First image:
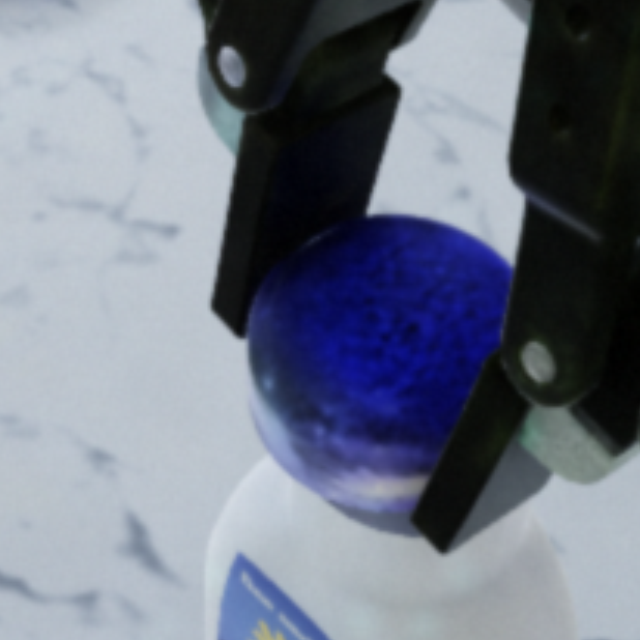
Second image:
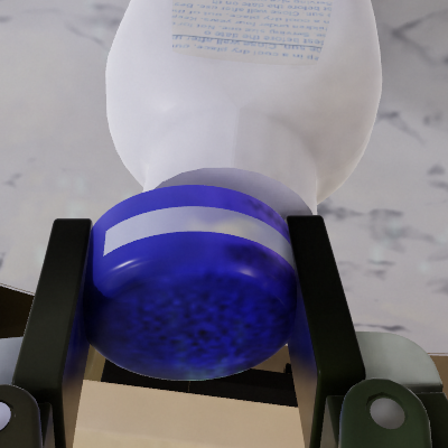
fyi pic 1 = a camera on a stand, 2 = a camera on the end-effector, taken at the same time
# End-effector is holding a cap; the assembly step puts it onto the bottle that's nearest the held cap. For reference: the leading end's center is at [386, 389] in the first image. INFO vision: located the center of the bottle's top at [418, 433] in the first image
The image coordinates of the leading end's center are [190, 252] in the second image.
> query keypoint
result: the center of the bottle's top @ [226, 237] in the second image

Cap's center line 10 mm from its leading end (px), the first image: [392, 351]
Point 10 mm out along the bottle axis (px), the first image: [425, 388]
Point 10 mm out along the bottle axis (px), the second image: [222, 278]
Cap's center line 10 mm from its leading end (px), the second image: [190, 298]
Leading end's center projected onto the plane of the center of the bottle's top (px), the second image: [192, 236]
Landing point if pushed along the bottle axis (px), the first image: [384, 407]

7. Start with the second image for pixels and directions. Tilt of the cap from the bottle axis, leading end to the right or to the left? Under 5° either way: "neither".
Left

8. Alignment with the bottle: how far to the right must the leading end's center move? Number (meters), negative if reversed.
0.0067

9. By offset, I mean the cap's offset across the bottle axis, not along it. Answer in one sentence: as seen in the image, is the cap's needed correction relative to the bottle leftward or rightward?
Its needed correction is rightward.

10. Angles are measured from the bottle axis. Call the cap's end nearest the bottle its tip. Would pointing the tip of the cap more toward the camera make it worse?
Yes

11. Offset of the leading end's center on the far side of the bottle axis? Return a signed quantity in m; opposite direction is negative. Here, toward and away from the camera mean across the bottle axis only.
0.0009
